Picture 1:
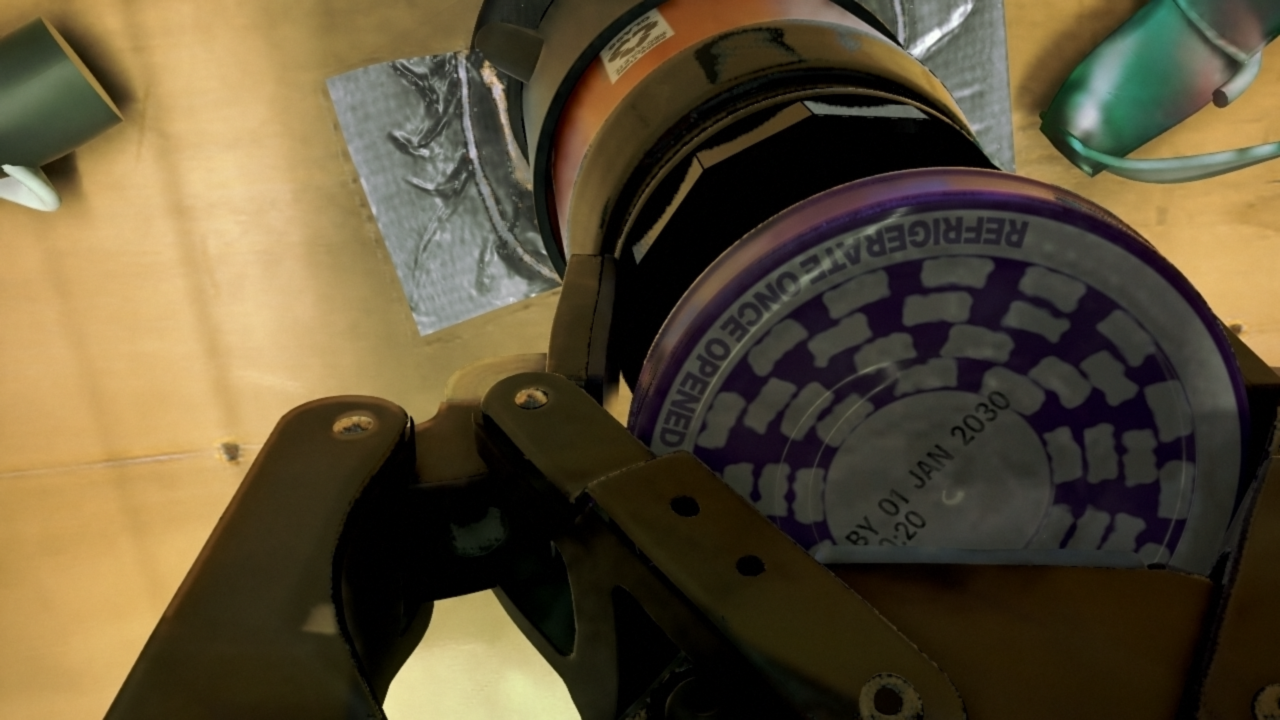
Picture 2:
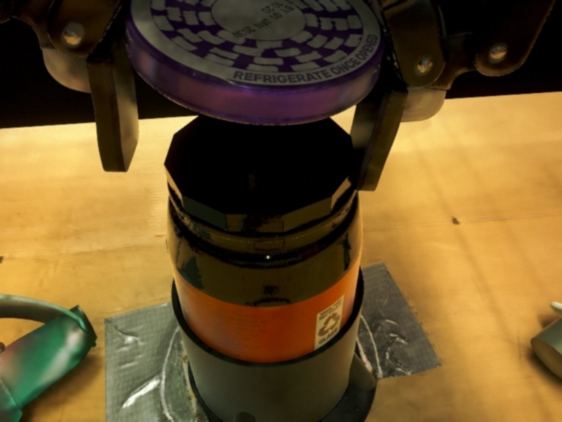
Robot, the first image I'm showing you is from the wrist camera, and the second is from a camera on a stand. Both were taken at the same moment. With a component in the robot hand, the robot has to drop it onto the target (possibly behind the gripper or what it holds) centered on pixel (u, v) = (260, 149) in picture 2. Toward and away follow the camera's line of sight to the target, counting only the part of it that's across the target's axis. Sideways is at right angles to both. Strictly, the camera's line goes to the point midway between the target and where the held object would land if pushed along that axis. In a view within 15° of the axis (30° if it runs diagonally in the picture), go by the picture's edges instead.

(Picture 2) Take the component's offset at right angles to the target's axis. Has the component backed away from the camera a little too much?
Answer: Yes

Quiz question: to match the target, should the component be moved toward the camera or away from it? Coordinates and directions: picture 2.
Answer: Toward it

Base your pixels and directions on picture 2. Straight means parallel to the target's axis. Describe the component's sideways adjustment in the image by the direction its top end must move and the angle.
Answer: Left, 7°

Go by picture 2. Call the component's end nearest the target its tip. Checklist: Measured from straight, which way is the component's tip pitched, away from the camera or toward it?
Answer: The tip is pitched 6° away from the camera.
